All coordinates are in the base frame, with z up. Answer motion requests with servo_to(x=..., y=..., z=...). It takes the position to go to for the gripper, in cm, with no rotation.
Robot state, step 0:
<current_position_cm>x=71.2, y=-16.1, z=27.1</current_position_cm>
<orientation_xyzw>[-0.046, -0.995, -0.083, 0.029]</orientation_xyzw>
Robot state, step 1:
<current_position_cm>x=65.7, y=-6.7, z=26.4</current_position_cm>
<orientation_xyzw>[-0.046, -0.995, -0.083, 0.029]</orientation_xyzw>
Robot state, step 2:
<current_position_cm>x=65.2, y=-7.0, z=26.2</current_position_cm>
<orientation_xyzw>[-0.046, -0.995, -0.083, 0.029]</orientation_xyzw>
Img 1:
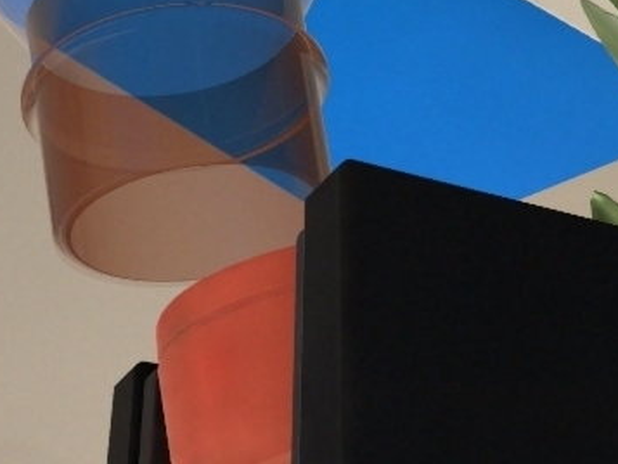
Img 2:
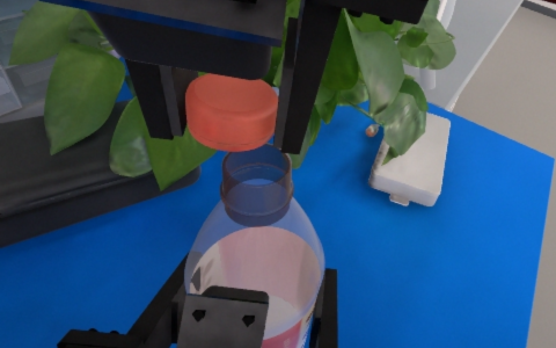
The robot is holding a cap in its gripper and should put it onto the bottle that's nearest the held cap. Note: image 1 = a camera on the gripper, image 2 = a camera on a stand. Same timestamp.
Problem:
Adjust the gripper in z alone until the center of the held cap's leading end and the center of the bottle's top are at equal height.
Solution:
servo_to(x=65.2, y=-7.0, z=25.1)
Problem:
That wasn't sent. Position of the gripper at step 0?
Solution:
x=71.2, y=-16.1, z=27.1
